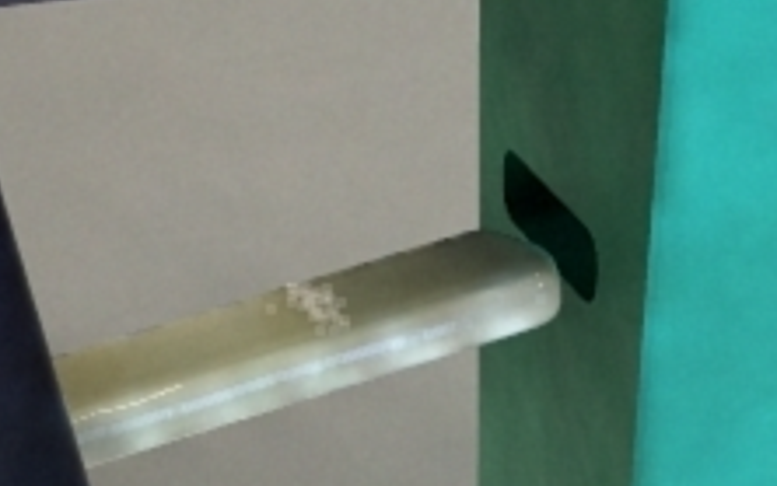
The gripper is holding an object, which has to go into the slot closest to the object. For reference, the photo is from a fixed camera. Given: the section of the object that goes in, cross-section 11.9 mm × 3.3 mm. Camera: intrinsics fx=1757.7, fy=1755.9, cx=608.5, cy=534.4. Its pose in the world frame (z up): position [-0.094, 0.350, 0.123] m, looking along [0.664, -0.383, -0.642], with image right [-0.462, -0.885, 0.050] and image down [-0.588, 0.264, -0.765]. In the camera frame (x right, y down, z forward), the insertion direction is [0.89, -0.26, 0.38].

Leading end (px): (545,262)
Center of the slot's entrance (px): (548,225)
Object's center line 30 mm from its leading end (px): (88,404)
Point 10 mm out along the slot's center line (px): (405,256)
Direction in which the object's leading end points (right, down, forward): [0.87, -0.33, 0.36]
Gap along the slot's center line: 1 mm
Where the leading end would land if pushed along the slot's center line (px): (564,258)
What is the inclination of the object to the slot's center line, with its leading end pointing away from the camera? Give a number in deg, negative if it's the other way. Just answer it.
-0.9
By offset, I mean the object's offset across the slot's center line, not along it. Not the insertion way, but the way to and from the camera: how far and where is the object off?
1 mm too close to the camera
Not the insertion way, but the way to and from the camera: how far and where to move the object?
1 mm farther from the camera
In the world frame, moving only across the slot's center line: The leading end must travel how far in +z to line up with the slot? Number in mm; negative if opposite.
1
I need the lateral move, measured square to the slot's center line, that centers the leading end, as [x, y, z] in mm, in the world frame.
[2.5, 0.0, 1.1]
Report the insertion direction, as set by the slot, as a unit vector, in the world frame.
[0.00, -1.00, 0.00]
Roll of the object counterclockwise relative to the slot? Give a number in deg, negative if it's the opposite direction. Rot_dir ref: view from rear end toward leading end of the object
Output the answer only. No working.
12.1
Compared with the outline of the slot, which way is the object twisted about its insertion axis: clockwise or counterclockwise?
It's twisted counterclockwise.
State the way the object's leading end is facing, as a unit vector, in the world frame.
[0.03, -1.00, 0.07]
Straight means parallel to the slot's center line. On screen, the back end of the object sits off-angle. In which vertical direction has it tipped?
Down
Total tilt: 4.1°
